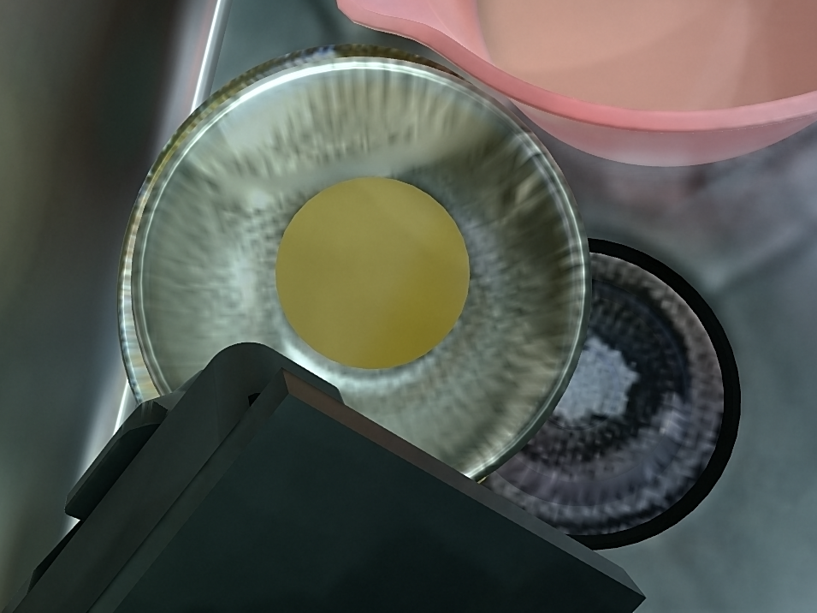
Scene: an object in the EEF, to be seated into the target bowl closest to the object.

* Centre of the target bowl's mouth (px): (313, 284)
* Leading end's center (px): (364, 297)
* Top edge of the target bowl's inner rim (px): (354, 53)
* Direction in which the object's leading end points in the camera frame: [-0.03, 0.14, 0.99]
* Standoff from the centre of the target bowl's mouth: 12.6 mm
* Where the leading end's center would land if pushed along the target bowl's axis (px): (378, 300)
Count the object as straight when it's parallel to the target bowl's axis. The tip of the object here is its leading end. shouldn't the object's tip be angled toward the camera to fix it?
yes
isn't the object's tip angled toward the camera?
no
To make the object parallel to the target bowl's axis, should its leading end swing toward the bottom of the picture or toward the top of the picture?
Up
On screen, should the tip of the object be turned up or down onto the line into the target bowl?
up
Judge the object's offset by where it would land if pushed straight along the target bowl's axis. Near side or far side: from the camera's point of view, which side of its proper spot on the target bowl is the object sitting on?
Near side
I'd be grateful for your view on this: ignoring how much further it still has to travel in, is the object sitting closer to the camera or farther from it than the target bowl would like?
closer
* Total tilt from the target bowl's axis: 22°
